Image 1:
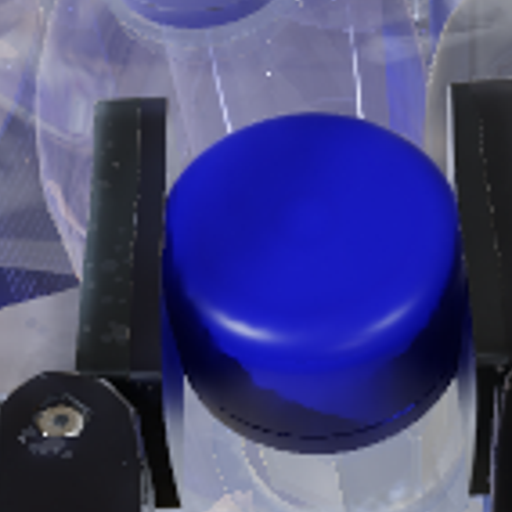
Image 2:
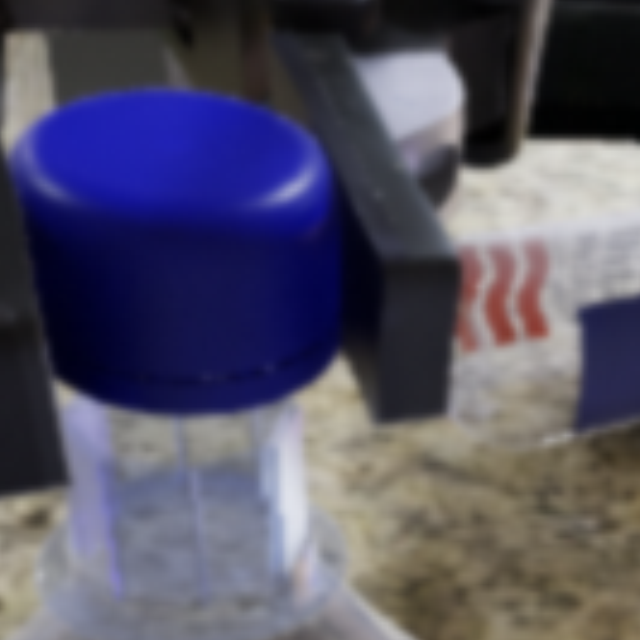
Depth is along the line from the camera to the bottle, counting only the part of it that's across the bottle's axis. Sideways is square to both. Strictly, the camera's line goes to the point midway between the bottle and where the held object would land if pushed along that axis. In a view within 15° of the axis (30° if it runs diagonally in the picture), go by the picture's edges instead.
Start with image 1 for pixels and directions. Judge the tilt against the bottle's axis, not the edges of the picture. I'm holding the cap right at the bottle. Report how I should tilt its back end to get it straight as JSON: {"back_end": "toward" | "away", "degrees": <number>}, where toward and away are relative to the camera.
{"back_end": "toward", "degrees": 5}
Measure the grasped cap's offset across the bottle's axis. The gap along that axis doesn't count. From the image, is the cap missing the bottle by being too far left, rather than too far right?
Yes
